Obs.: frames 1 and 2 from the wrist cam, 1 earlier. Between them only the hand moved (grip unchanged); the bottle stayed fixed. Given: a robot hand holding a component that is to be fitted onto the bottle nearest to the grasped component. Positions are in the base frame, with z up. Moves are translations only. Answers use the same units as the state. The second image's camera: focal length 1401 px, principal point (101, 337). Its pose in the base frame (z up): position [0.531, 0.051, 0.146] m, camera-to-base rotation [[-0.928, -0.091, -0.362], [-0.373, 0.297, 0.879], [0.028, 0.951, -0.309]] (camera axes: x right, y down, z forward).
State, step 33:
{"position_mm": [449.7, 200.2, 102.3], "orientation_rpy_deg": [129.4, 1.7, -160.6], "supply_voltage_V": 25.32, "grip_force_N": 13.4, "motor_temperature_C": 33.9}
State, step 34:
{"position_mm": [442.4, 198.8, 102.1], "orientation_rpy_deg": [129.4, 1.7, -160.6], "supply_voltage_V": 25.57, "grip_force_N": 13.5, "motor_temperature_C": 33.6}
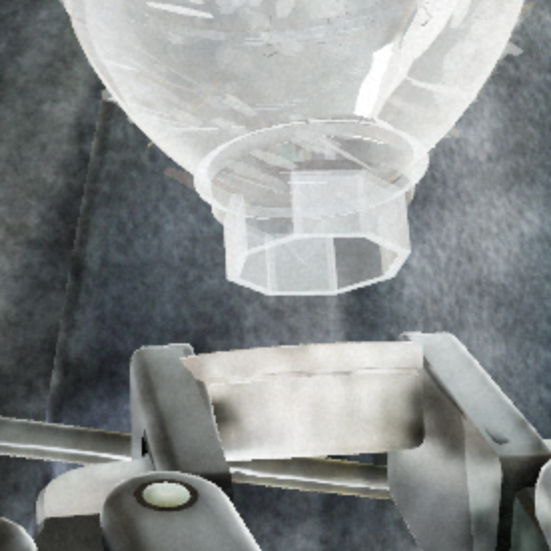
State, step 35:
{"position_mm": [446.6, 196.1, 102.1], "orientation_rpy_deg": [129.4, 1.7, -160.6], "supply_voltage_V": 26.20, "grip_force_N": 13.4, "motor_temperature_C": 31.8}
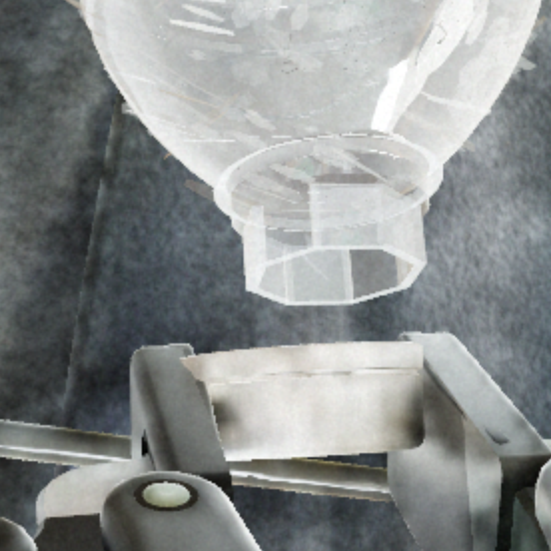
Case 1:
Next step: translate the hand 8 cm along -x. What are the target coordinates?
[366.6, 196.1, 102.1]

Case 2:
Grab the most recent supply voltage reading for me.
26.20 V
